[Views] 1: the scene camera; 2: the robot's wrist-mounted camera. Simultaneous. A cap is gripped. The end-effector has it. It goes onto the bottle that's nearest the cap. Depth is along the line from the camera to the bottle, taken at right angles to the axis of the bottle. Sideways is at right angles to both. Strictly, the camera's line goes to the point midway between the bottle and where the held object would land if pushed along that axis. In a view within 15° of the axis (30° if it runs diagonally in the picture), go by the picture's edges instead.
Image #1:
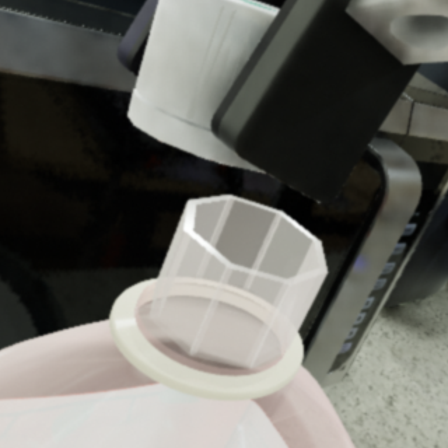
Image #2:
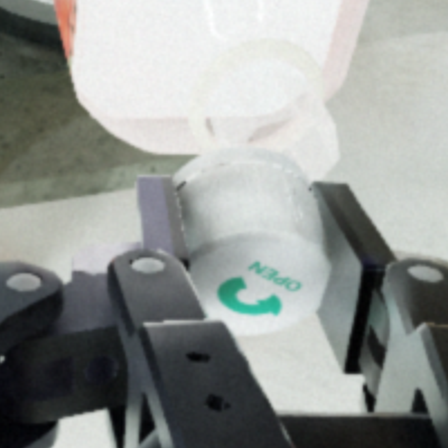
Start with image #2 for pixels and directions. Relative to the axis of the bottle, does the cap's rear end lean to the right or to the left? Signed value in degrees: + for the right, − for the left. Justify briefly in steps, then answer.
Leading end at (235, 203)
20 mm back along its center line: (246, 276)
If it were straight, that would be at (261, 273)
The difference has a component of 14.9 px to the left
At about 5.34 px/mm, that's 14.9 / 5.34 = 2.8 mm
Its rear end leans asin(2.8 / 20) = 8° that way, so its leading end points to the right
Final answer: -8
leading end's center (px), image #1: (228, 144)
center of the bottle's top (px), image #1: (258, 236)
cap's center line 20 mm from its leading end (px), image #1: (262, 25)
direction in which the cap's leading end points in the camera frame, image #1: [-0.33, 0.90, 0.29]
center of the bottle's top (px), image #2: (284, 158)
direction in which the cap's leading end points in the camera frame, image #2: [0.00, -0.68, 0.74]
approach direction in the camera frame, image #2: [-0.14, -0.65, 0.74]
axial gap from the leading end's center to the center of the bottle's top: 9.6 mm
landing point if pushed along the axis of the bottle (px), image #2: (224, 173)
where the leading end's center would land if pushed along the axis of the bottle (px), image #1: (209, 192)
